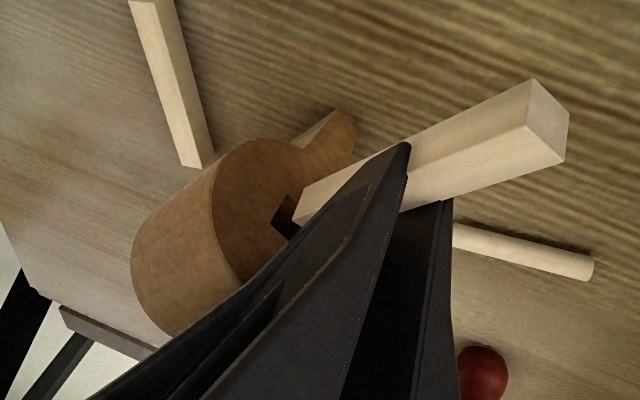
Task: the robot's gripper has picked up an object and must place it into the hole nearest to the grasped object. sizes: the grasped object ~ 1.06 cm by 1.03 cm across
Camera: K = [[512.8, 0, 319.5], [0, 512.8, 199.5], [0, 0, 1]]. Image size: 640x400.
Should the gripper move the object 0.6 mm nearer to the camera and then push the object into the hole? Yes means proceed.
No. Swing the object's tail end 4° toward the top of the picture and 10° further from the camera, pivoting on its leading end. Roll it 11° clockwise, as seen from its tail end. Then make that move, and slide it straight in.
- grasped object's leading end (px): [312, 213]
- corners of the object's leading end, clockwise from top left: [304, 186], [333, 206], [321, 239], [290, 220]
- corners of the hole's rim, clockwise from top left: [286, 193], [315, 221], [300, 251], [269, 223]
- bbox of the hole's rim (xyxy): [269, 193, 315, 251]
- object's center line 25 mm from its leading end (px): [373, 189]
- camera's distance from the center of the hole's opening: 14.0 cm
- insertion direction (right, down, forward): [-0.64, 0.35, 0.68]
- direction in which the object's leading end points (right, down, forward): [-0.56, 0.24, 0.79]
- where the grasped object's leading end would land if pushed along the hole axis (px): [295, 222]
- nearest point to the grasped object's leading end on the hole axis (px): [310, 212]
